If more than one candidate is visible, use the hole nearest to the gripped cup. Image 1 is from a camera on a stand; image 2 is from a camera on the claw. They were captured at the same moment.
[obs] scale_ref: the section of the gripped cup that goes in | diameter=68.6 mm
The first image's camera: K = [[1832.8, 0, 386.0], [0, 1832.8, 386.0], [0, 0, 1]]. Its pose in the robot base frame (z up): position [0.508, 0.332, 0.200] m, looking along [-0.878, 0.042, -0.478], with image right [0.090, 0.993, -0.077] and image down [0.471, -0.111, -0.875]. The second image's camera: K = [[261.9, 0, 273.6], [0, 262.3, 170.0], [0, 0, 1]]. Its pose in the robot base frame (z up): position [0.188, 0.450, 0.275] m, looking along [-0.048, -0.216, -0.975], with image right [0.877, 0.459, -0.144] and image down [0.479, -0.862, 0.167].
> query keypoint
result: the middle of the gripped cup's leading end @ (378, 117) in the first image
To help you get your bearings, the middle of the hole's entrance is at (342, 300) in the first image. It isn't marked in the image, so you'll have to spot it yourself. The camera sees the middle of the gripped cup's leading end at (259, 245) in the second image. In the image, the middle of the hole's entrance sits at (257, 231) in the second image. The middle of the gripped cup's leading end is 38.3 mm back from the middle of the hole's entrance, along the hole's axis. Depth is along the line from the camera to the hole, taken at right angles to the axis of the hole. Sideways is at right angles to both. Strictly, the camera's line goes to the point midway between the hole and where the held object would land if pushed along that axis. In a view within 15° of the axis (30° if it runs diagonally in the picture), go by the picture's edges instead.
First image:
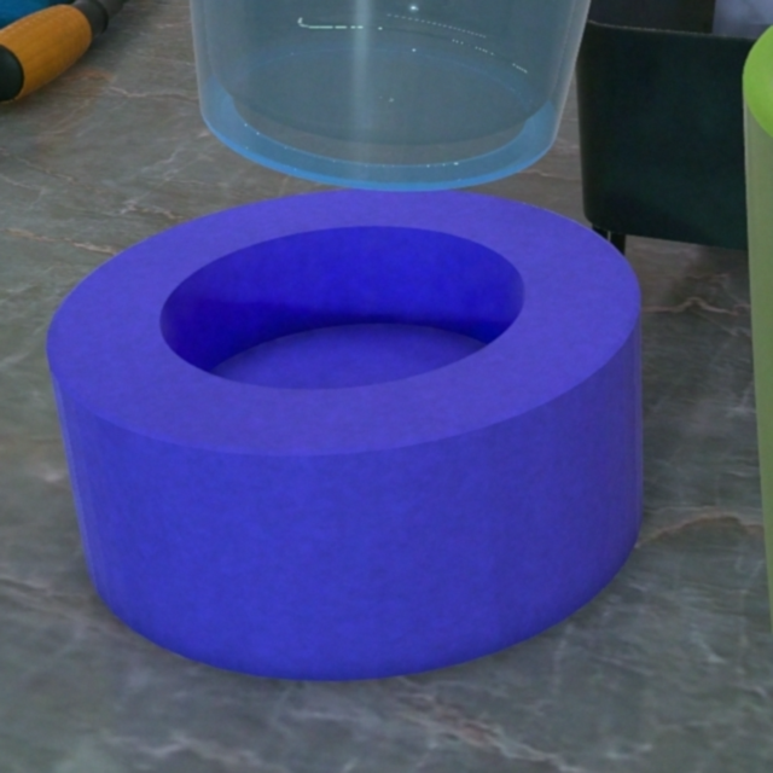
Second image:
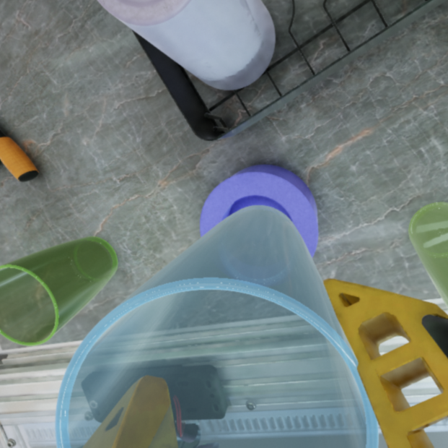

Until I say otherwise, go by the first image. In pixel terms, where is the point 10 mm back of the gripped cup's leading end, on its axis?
(382, 65)
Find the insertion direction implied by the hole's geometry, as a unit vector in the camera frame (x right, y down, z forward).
[0.08, 0.88, 0.48]
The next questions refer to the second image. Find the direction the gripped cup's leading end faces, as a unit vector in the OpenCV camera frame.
[0.02, -0.07, 1.00]
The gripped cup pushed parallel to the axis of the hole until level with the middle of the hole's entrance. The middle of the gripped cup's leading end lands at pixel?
(267, 226)
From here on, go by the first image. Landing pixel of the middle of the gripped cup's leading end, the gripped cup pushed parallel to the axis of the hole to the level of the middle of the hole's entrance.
(394, 309)
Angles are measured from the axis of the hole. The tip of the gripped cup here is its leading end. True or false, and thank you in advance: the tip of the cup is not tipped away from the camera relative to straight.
False
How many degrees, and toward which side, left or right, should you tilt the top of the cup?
9 degrees, left
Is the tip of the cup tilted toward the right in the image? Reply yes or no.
no
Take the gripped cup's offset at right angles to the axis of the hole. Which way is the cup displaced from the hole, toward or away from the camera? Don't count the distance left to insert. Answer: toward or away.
toward
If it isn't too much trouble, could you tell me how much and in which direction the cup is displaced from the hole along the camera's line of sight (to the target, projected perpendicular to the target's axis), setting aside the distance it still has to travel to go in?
6 mm toward the camera
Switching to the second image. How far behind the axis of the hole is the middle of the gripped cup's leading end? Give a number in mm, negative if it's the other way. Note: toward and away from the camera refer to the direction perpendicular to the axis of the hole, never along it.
-9
